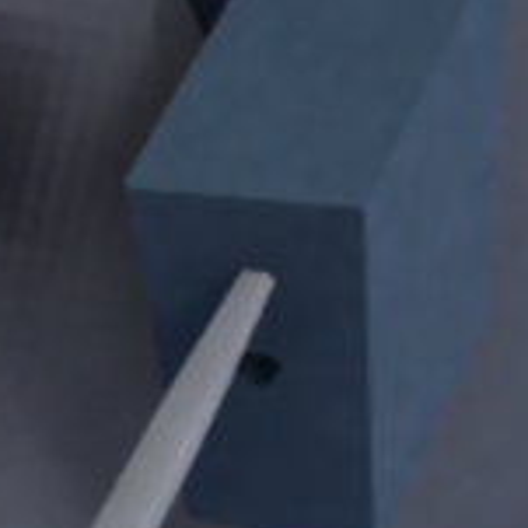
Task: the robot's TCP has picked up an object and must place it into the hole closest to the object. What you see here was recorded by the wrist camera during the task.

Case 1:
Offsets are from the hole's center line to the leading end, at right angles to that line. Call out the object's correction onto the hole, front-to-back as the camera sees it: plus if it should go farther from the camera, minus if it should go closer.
+18 mm

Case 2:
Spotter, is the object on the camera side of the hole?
Yes

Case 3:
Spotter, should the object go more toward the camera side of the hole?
No
